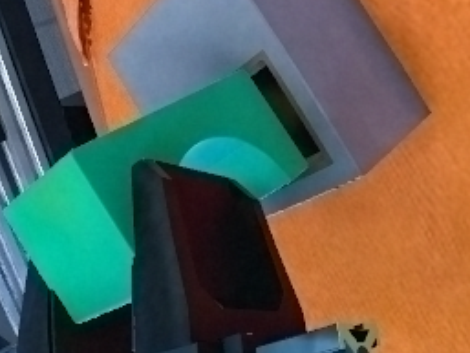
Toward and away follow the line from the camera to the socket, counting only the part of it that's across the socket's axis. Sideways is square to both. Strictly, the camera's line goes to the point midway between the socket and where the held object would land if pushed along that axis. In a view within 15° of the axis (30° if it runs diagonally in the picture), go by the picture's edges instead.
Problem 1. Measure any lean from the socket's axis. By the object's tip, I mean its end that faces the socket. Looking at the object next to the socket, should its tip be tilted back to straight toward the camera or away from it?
Its tip should be tilted back toward the camera.
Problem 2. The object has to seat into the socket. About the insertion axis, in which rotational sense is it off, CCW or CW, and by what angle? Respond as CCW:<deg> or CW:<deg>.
CCW:2
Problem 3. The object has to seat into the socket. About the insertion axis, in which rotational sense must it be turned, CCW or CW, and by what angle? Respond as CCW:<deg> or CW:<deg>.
CW:2
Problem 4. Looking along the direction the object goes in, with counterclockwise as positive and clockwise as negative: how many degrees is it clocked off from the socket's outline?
2°
